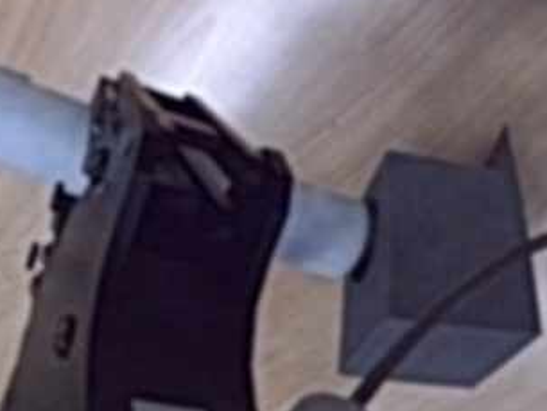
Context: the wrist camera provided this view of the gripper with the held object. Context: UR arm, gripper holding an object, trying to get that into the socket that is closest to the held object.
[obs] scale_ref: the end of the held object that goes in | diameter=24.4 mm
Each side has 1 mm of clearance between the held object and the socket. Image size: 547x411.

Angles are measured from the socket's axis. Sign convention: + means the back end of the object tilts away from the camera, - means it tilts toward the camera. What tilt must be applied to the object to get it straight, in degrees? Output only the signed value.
+15
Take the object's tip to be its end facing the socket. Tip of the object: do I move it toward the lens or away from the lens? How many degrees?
Toward the lens, 15°
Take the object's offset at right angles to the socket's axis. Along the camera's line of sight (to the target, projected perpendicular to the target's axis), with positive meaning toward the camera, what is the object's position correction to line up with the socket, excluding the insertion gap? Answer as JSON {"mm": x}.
{"mm": -3.9}
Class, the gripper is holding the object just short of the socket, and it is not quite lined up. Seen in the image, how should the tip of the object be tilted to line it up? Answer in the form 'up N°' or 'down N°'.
up 6°
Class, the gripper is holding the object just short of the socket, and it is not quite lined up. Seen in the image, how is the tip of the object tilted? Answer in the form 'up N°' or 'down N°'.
down 6°
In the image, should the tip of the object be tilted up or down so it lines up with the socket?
up
